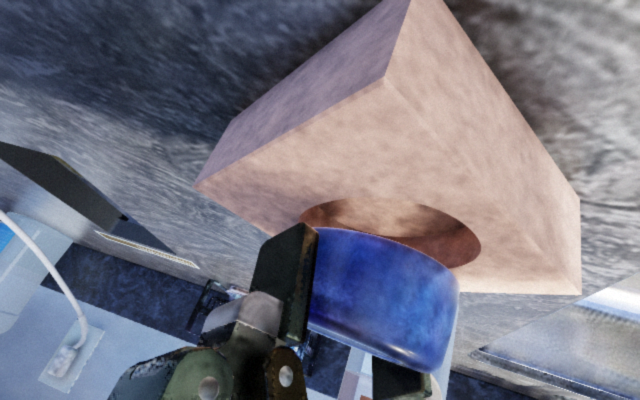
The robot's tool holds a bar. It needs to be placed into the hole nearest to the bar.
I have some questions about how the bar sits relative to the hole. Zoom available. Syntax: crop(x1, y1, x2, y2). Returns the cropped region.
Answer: crop(190, 60, 530, 400)
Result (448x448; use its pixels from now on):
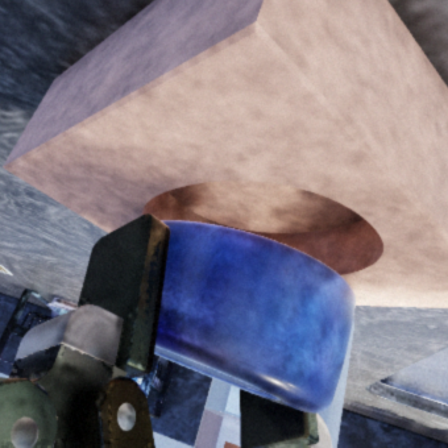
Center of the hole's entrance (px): (247, 237)
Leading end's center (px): (227, 261)
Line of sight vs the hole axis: 66°
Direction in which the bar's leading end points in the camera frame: [0.37, -0.86, 0.36]
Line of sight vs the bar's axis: 75°
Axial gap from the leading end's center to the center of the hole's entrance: 10.9 mm
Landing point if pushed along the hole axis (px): (236, 228)
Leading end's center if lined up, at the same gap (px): (238, 270)
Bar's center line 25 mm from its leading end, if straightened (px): (201, 349)
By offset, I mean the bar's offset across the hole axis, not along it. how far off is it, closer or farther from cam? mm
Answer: closer, 4.1 mm
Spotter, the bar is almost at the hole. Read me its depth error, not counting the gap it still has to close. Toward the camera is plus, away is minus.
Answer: +4.1 mm
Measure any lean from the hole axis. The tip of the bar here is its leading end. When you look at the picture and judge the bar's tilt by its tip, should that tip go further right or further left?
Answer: The tip should go further left.
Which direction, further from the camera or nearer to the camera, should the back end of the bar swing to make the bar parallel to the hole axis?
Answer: Nearer
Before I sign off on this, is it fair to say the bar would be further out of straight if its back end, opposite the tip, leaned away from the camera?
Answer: Yes
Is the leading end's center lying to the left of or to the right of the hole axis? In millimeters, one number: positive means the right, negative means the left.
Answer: -3.8
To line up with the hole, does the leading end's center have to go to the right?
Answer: Yes
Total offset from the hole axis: 5.5 mm
